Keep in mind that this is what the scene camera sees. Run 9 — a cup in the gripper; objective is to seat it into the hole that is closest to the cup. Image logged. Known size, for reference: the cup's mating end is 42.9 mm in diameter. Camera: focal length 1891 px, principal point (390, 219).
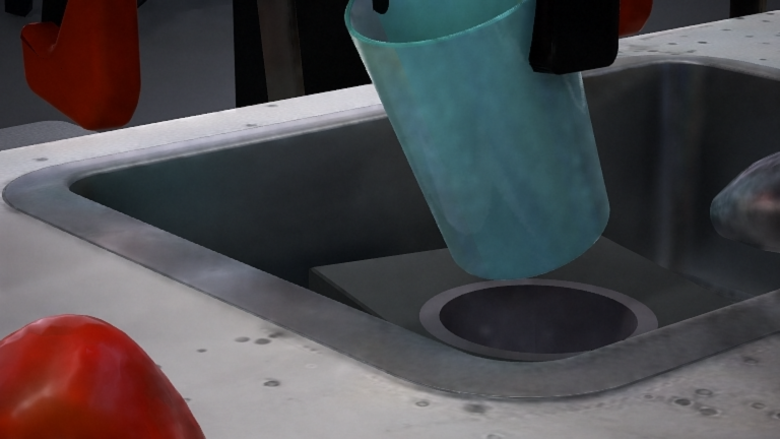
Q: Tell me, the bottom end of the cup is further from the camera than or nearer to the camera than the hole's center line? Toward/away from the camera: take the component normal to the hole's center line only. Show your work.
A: Lower end at (530, 230), hole at (538, 317)
Gap along the axis ≈ 18.8 mm
Pushed straight in, it lands at (528, 307)
Its miss has a component of 9.6 px further from the camera
Scale that way ≈ 1.45 px/mm
Offset = 9.6 / 1.45 = 6.6 mm
=> further
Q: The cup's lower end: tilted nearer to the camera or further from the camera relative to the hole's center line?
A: further
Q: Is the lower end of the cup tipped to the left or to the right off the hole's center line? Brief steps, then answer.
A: Lower end at (530, 230)
50 mm back along its center line: (467, 48)
If it were straight, that would be at (536, 16)
The difference has a component of 67.1 px to the left
At about 4.54 px/mm, that's 67.1 / 4.54 = 14.8 mm
Its upper end leans asin(14.8 / 50) = 17° that way, so its lower end points to the right
=> right
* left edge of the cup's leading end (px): (450, 248)
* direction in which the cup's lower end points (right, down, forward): [0.31, 0.79, 0.52]
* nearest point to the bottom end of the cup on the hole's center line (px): (540, 239)
